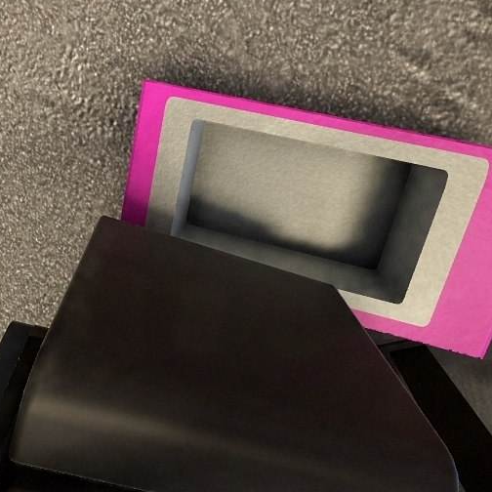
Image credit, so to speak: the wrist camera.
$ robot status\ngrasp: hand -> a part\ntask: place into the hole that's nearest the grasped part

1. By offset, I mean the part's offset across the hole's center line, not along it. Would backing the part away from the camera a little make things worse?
Yes
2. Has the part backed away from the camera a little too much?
Yes
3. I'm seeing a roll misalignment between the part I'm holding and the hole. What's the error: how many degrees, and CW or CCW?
8° CW
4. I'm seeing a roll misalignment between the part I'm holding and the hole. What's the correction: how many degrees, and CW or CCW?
8° CCW
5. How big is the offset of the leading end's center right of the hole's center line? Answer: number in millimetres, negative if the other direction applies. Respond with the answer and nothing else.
-24.3
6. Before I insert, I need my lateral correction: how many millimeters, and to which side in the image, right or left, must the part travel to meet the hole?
24.3 mm, right
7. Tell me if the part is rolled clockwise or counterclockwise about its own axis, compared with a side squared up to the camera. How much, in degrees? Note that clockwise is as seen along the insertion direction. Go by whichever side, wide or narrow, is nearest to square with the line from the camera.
clockwise, 25°
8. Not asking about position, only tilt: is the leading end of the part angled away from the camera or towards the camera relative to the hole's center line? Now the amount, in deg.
towards, 7°
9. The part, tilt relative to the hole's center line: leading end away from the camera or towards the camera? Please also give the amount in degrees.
towards, 7°
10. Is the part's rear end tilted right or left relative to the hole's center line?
right
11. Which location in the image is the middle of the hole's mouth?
x=296, y=211
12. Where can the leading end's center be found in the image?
x=199, y=308
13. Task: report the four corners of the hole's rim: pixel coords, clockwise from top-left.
x=192, y=117, x=451, y=171, x=401, y=305, x=167, y=245
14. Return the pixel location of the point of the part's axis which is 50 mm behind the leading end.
x=216, y=468
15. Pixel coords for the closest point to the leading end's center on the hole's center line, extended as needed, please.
x=299, y=220
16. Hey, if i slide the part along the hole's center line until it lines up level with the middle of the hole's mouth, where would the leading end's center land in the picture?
x=205, y=293
